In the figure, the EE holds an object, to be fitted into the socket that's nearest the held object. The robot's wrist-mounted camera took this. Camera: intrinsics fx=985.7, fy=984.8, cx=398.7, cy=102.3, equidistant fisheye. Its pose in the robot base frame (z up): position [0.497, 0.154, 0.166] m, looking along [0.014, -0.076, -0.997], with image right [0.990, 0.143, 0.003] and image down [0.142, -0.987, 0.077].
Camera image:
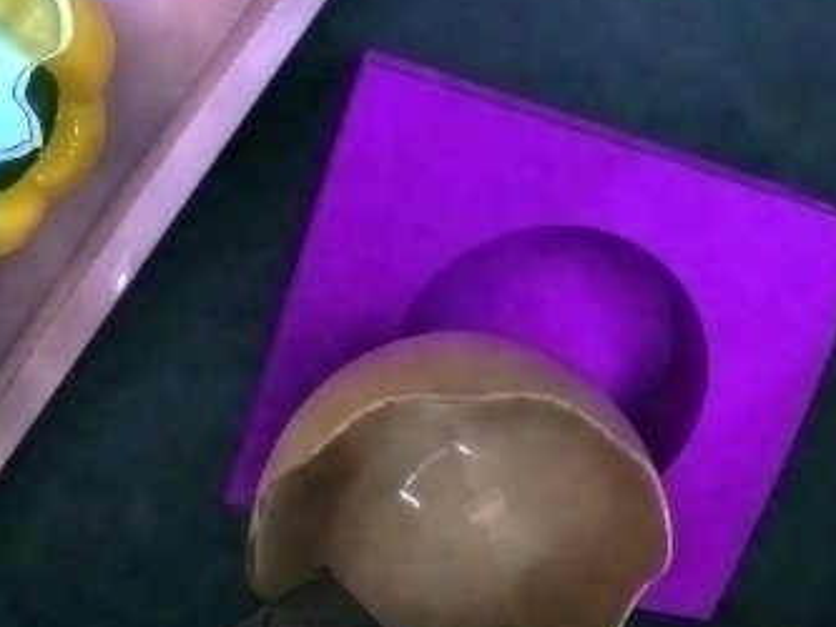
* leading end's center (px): (446, 413)
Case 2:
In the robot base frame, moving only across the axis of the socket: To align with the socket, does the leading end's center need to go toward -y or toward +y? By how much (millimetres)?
+y, 4 mm
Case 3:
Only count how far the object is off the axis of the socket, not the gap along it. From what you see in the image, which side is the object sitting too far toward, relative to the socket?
The left
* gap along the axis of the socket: 5 mm
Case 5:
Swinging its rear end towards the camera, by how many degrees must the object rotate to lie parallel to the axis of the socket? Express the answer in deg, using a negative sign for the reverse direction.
12
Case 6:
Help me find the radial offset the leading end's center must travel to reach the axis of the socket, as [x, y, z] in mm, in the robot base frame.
[14.0, 3.7, 0.0]
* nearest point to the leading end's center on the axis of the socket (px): (556, 399)
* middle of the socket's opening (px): (550, 384)
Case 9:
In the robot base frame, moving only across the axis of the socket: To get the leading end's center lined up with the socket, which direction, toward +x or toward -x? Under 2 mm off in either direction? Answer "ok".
+x
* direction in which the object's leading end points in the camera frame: [-0.01, -0.29, 0.96]
